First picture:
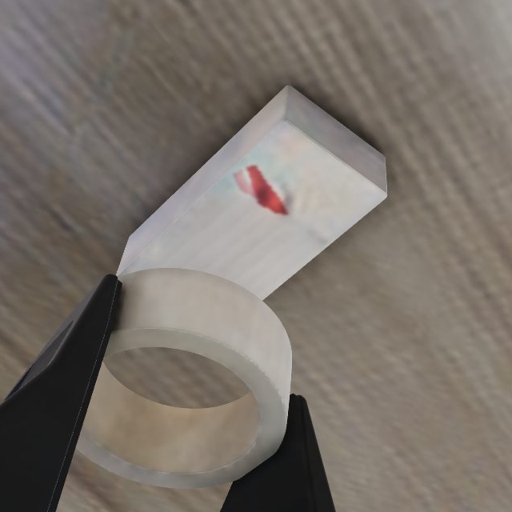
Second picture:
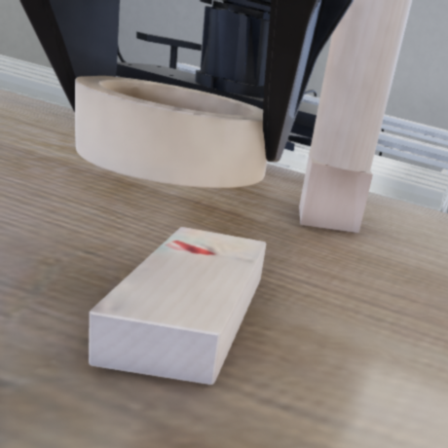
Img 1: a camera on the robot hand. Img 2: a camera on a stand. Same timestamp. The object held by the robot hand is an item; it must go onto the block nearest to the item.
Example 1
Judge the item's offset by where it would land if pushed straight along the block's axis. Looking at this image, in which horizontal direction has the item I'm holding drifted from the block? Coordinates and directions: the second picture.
To the left.
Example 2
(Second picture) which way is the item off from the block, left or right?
left
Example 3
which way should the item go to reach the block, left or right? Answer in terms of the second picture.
right
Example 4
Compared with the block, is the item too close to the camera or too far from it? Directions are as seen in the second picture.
Too close
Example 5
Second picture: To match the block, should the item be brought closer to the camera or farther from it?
Farther
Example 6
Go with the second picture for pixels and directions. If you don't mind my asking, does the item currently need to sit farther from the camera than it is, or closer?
farther
